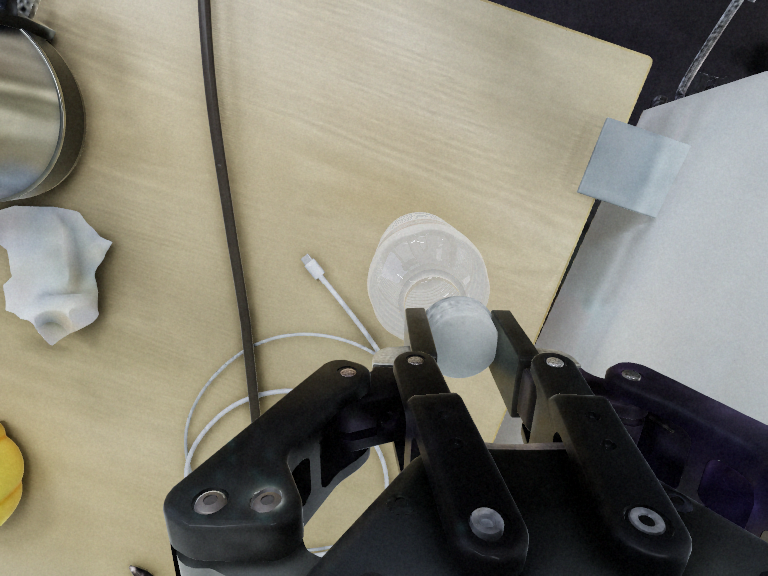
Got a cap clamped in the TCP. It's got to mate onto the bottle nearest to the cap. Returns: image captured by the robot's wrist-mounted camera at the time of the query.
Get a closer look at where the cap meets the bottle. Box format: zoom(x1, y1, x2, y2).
zoom(350, 210, 510, 370)
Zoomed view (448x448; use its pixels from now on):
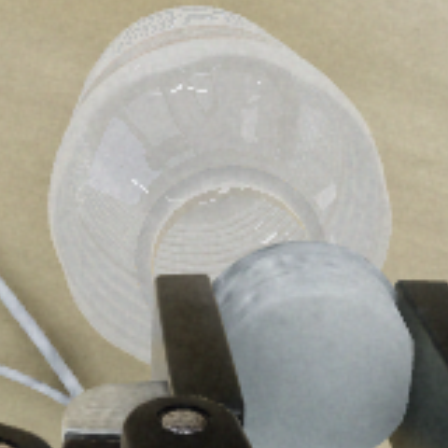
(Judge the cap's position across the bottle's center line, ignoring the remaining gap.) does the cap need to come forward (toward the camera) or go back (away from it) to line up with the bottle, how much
forward, 3.9 mm
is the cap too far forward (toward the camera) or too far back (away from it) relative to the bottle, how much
too far back, 3.9 mm
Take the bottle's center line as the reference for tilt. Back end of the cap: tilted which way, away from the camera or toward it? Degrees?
Away from the camera, 10°
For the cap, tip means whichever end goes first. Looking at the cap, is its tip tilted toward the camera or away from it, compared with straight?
toward
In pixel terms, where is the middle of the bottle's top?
[232, 266]
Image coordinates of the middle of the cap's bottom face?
[296, 339]
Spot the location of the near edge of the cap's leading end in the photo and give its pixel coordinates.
[266, 245]
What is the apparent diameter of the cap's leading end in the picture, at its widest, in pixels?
218 px
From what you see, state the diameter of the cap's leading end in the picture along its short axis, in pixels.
191 px
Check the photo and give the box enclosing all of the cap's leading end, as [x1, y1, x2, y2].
[189, 239, 404, 433]
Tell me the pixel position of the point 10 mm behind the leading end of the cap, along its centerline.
[310, 375]
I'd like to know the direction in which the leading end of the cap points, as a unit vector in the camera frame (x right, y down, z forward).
[-0.03, -0.36, 0.93]
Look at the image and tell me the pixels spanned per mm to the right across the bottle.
6.4
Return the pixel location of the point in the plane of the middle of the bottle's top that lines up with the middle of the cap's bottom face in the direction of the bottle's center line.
[273, 278]
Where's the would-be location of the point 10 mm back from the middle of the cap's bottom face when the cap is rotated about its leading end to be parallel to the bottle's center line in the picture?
[306, 363]
